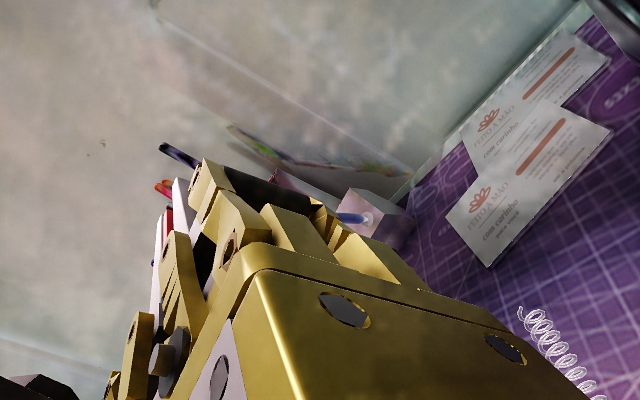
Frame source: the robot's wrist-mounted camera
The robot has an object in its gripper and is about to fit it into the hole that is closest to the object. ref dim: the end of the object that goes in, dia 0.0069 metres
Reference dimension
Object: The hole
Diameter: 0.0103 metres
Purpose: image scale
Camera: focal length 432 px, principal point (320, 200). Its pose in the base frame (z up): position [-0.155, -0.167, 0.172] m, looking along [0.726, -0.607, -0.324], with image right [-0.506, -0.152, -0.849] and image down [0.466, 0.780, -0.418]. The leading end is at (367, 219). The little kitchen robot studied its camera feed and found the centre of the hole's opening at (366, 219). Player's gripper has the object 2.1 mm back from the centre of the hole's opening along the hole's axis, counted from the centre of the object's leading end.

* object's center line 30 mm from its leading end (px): (346, 218)
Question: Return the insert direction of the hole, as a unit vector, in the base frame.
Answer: [0.31, -0.54, -0.78]
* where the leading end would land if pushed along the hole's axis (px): (368, 219)
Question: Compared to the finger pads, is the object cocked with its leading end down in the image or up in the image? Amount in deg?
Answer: 0 degrees
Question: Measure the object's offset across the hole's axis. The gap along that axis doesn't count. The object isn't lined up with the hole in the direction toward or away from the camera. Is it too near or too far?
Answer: Too near
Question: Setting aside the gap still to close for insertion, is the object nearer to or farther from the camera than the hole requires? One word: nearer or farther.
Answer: nearer
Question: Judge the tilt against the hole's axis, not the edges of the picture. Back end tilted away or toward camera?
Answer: toward
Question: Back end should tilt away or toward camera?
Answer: away
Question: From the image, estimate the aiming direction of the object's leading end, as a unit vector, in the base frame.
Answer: [0.37, -0.55, -0.75]
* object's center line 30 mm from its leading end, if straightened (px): (343, 218)
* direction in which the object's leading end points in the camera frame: [0.53, 0.06, 0.85]
